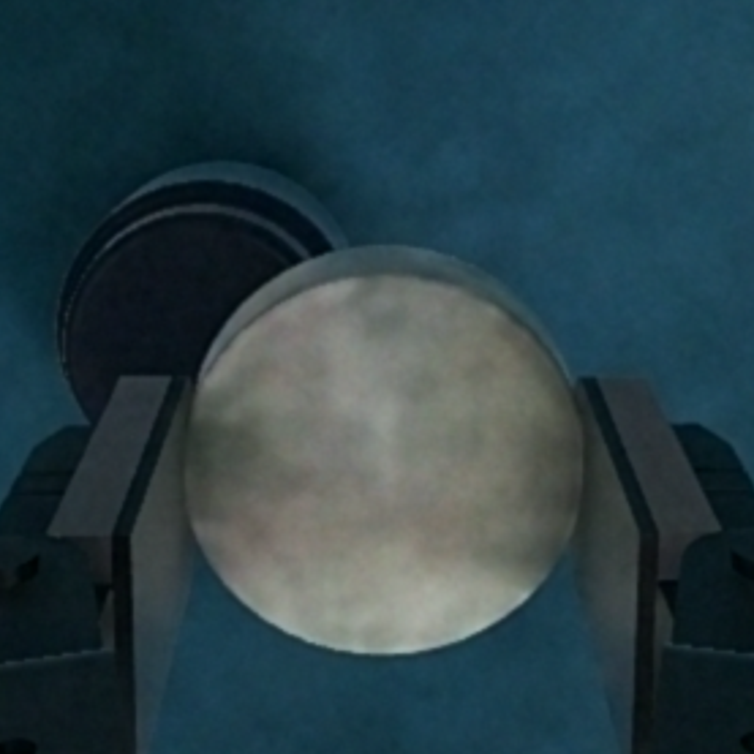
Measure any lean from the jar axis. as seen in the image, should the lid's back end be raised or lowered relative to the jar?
it should be raised.

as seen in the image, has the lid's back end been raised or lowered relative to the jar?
it's been lowered.

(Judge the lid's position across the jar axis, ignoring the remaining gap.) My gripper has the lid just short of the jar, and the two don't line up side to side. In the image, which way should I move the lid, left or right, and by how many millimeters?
Left, 23.2 mm
